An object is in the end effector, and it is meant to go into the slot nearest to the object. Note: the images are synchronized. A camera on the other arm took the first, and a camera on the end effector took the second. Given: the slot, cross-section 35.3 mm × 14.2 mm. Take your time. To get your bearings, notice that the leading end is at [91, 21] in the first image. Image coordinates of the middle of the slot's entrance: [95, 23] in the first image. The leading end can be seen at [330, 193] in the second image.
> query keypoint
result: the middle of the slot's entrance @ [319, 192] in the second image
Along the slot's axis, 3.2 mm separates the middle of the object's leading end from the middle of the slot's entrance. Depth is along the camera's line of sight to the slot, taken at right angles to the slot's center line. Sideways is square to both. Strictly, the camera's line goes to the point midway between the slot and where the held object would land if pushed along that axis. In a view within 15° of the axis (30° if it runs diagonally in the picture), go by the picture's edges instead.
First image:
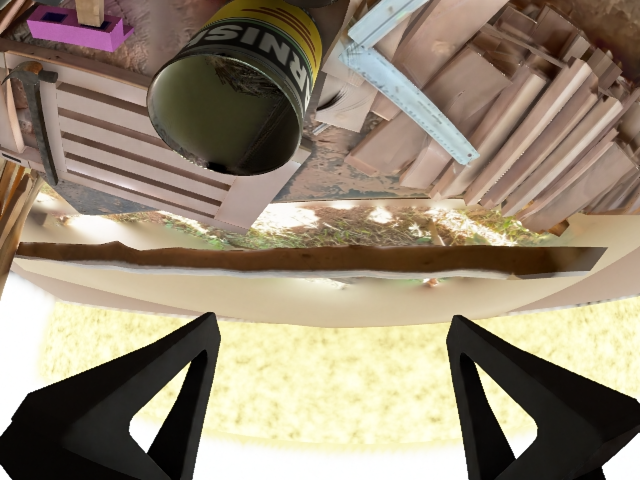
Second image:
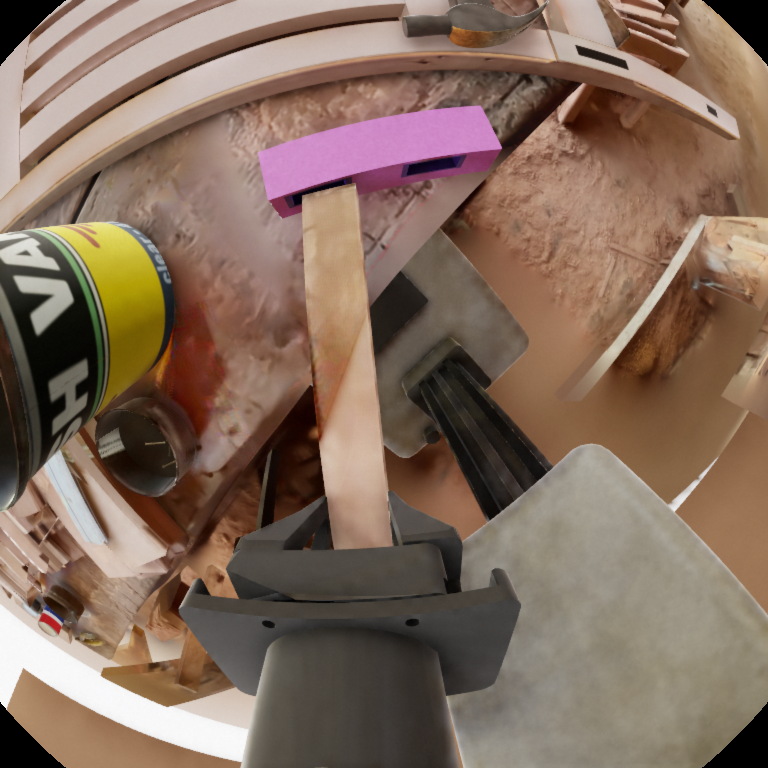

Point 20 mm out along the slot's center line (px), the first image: [94, 13]
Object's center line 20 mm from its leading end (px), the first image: [90, 13]
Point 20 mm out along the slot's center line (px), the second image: [326, 219]
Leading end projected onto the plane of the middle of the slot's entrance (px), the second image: [328, 189]
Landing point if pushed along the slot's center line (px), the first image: [91, 23]
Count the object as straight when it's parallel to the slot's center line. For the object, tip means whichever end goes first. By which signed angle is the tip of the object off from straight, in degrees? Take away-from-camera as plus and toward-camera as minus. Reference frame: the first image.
+12°
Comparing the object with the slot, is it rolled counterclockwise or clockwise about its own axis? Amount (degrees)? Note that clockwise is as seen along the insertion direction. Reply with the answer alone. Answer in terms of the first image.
6° counterclockwise
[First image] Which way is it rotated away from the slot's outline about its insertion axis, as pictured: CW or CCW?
CCW
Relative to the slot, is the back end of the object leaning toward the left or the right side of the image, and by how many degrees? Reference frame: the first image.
Toward the right side, 2 degrees
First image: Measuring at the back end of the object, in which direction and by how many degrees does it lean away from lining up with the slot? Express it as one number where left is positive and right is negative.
-2°
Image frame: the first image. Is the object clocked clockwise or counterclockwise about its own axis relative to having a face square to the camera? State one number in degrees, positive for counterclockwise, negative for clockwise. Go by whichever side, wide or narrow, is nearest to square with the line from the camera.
-31
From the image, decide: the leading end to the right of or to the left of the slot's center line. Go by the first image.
Left
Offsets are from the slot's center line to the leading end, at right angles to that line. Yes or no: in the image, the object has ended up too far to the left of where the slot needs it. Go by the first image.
Yes
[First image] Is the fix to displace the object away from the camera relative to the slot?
No
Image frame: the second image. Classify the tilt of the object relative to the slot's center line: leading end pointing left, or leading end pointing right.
Right
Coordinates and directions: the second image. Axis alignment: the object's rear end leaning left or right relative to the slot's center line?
Left
